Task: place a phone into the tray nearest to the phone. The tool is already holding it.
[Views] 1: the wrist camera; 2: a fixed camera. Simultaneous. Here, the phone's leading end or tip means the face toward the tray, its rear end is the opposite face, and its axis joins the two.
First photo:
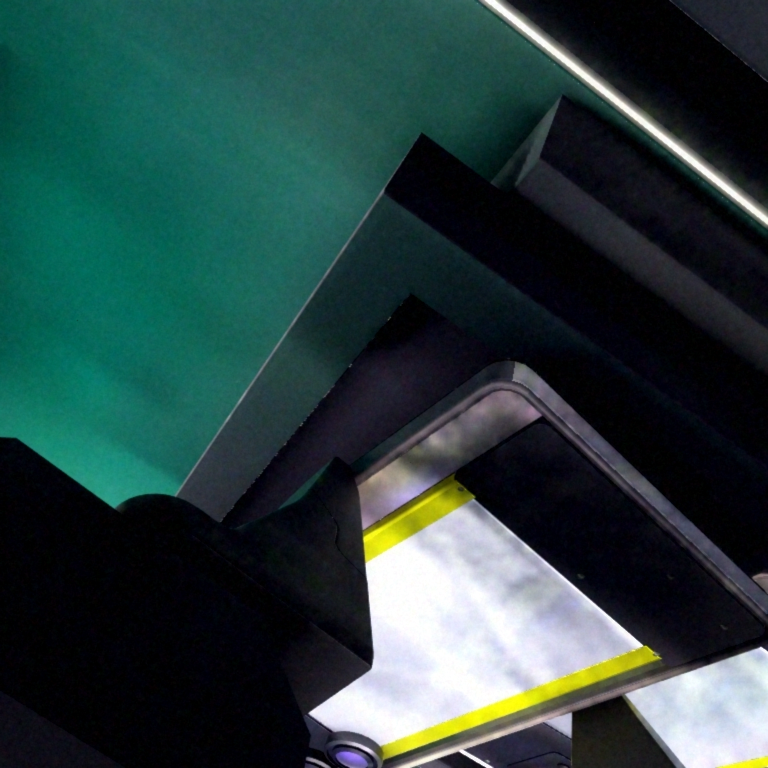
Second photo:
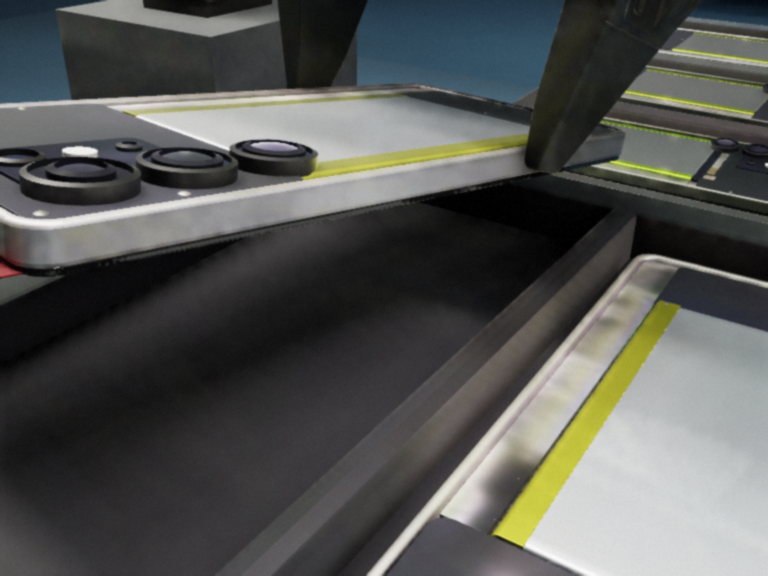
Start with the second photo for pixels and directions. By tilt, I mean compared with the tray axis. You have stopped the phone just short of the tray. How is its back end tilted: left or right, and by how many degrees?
Right, 6°

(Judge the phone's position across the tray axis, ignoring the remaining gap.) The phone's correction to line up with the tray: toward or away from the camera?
Toward

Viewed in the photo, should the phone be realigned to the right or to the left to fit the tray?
Left

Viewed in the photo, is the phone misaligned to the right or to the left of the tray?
Right

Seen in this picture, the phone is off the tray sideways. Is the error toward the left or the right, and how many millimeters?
Toward the right, 5.2 mm

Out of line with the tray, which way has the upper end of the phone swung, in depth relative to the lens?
Away from the lens
